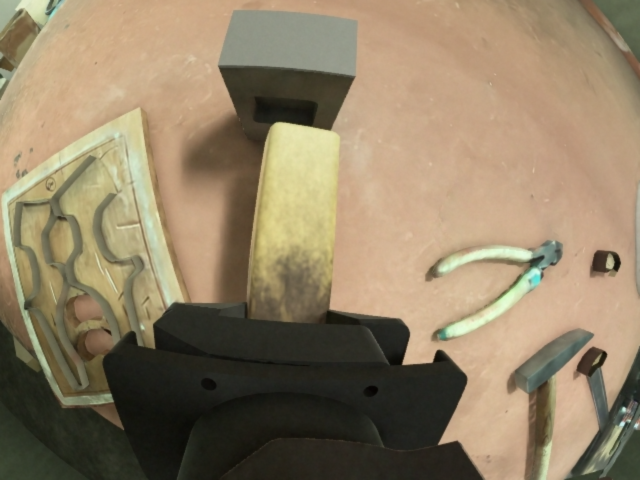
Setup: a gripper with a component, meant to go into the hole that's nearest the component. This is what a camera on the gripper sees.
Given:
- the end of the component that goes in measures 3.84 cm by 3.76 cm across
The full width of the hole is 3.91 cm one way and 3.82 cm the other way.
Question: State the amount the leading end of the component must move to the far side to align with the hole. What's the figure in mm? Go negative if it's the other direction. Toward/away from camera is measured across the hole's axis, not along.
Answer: 2.2
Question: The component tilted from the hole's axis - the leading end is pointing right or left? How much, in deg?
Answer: right, 1 degree
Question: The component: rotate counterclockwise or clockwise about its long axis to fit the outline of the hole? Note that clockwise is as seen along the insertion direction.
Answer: counterclockwise
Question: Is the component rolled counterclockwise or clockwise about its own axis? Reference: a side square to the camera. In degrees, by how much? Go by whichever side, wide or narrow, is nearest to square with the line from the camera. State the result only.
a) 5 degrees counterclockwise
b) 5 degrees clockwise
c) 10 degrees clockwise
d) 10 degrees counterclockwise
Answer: c
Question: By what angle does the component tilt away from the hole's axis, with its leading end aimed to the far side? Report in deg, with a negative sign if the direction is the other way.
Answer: 1
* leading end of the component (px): (300, 136)
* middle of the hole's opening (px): (282, 112)
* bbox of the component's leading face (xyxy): [266, 119, 341, 150]
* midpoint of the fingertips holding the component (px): (282, 315)
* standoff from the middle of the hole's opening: 14.8 mm
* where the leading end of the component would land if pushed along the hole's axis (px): (302, 113)
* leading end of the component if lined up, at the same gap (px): (279, 135)
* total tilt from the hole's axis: 1 degree
